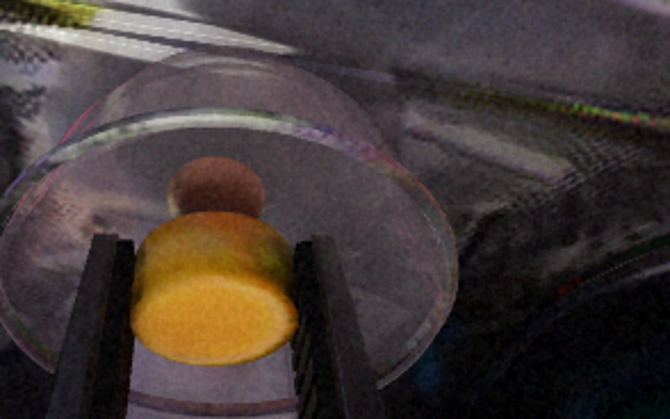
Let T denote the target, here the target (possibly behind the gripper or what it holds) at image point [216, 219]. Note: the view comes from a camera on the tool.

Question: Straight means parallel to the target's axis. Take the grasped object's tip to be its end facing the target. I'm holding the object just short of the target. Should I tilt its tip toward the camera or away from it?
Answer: Away from the camera.
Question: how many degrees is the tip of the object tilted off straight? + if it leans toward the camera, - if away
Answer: +3°
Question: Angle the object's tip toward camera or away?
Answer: away
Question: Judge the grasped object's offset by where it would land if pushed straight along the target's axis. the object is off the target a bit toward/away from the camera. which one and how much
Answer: toward, 7 mm
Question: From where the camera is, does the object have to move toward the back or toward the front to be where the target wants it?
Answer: back
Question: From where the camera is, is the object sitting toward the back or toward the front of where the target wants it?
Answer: front
